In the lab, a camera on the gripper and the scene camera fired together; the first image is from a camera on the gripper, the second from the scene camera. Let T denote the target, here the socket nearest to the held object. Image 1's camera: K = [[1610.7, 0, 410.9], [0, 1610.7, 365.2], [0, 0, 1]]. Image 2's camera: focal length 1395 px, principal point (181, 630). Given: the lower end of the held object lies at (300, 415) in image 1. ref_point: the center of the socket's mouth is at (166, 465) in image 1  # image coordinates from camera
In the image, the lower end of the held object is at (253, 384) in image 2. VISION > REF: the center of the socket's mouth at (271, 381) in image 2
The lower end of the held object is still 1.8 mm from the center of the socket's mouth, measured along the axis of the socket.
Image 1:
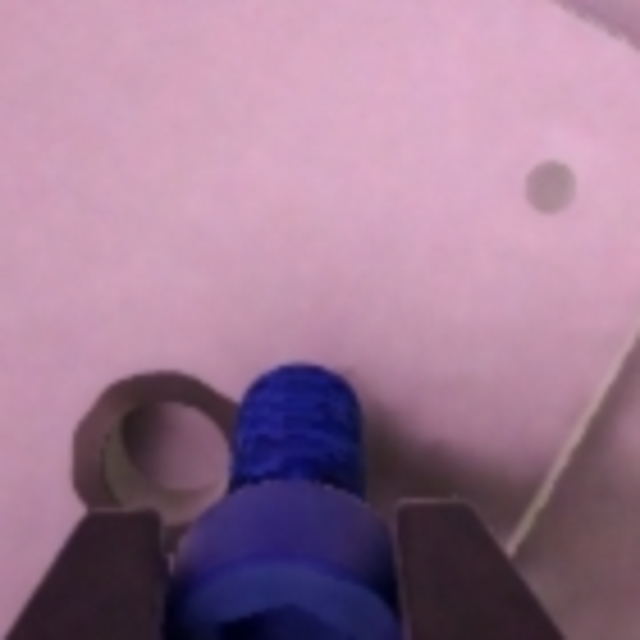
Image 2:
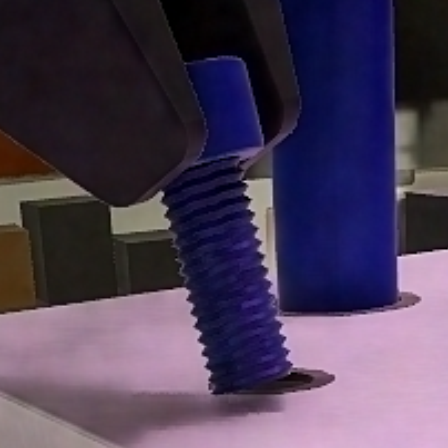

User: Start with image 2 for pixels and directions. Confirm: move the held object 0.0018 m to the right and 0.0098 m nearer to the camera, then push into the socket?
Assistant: No. That move goes the wrong way. Tilt the held object's rear end 11° to the right and 8° nearer to the camera, pivoting on its leading end. Move the held object 0.0018 m to the right and 0.0098 m further from the camera. Then push it straight in.
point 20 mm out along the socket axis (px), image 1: (124, 555)
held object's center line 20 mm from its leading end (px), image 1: (285, 576)
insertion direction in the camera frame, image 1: [-0.03, -0.19, 0.98]
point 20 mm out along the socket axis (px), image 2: (261, 176)
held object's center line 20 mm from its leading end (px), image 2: (200, 172)
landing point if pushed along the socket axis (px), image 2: (254, 403)
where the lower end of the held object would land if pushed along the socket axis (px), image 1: (301, 409)
